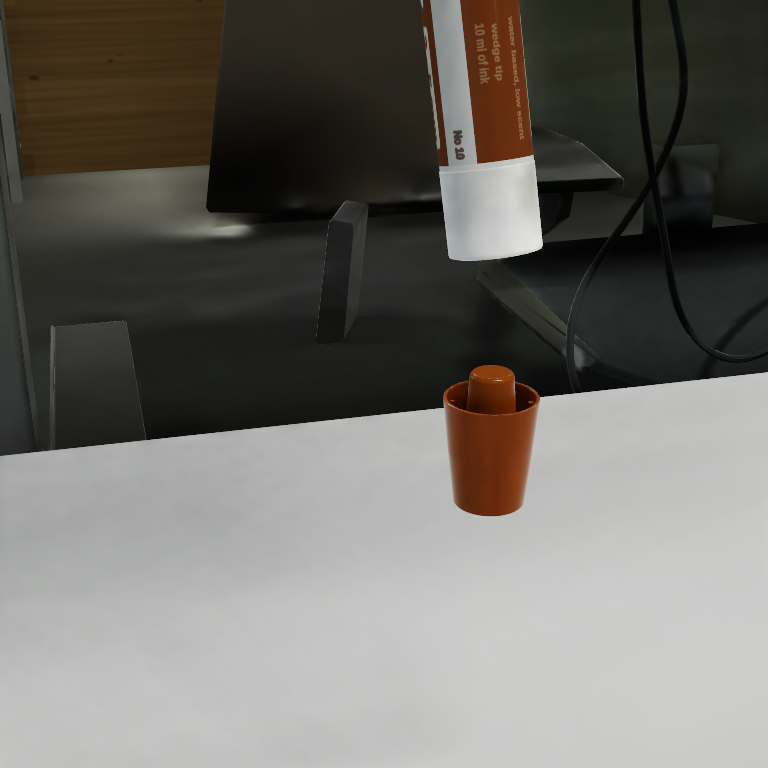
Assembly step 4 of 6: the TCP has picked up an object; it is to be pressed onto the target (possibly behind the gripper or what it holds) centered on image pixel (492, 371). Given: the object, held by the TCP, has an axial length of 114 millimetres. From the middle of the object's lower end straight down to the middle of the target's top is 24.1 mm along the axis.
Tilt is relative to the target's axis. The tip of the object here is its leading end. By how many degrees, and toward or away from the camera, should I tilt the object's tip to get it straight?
7.9 degrees, away from the camera.
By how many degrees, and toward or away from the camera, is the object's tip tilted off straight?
7.9 degrees, toward the camera.
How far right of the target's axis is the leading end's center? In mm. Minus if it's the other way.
0.0
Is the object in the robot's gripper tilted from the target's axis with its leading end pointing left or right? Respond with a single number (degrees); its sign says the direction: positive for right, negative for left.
7.5
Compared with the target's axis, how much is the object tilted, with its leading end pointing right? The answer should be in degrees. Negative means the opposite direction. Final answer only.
7.5
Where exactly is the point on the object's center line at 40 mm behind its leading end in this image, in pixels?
[472, 33]
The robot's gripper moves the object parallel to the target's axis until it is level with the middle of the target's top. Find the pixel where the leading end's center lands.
[492, 371]
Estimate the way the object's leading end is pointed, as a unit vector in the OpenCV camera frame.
[0.13, 0.96, 0.23]
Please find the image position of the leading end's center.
[495, 252]
